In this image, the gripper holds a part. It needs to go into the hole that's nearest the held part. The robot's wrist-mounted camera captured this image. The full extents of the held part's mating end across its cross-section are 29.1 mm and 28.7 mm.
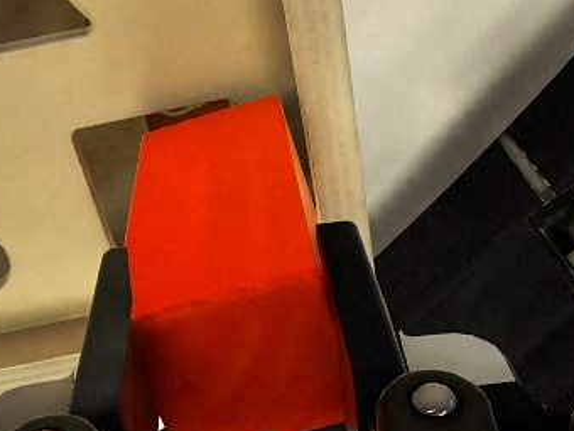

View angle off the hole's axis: 33 degrees
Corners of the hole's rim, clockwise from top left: x=68, y=130, x=233, y=97, x=262, y=231, x=115, y=260

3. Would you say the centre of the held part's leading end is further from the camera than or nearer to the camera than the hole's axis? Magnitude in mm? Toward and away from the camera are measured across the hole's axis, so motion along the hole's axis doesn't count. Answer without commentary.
Nearer, 5.9 mm

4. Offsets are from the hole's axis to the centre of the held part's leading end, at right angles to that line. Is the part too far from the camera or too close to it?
Too close to the camera, by 5.9 mm.
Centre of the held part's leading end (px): x=230, y=172

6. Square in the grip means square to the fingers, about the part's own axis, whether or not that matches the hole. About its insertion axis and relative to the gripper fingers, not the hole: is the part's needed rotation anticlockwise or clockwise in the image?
clockwise

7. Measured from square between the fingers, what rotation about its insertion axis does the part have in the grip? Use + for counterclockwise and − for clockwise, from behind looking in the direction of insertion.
11°
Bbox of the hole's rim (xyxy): [68, 97, 262, 260]

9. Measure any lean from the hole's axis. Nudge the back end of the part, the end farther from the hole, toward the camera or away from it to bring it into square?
Away from it

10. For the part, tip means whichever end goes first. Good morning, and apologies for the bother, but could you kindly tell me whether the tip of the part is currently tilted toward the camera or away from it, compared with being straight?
Away
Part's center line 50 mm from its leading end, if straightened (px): x=250, y=342
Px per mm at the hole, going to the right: 4.6

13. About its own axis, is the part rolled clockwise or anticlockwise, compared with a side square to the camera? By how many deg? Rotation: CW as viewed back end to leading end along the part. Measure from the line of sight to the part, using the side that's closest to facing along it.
Anticlockwise, 14 degrees

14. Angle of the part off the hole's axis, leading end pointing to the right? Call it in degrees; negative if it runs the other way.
+1

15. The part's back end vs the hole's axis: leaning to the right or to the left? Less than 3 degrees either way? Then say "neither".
neither
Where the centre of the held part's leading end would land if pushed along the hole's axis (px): x=229, y=157
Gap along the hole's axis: 6.1 mm
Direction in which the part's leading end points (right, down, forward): [-0.05, -0.49, 0.87]

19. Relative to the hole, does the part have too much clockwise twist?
No.
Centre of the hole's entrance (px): x=170, y=183
